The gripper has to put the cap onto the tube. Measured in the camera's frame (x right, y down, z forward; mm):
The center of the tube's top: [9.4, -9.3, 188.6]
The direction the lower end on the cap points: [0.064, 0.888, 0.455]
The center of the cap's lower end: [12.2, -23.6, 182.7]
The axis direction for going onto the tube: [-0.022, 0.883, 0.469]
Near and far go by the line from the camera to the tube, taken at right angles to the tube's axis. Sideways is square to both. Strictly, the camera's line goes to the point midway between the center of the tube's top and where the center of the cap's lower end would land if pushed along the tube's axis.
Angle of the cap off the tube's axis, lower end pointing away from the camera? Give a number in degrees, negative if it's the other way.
0
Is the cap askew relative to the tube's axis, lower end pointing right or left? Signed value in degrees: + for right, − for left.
5
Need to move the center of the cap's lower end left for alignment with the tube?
Yes
